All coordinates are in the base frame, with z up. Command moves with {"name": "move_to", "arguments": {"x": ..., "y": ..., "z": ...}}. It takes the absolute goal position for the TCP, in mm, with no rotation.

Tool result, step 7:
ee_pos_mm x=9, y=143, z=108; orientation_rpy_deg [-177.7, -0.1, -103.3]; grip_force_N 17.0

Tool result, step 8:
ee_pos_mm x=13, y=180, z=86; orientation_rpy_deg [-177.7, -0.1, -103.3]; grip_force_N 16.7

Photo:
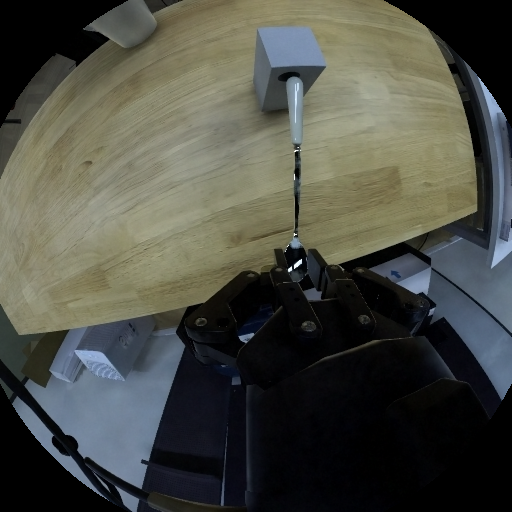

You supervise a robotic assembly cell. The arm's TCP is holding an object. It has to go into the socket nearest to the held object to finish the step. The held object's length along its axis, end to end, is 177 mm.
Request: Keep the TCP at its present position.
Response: {"name": "move_to", "arguments": {"x": 13, "y": 180, "z": 86}}

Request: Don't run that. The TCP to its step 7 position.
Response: {"name": "move_to", "arguments": {"x": 9, "y": 143, "z": 108}}
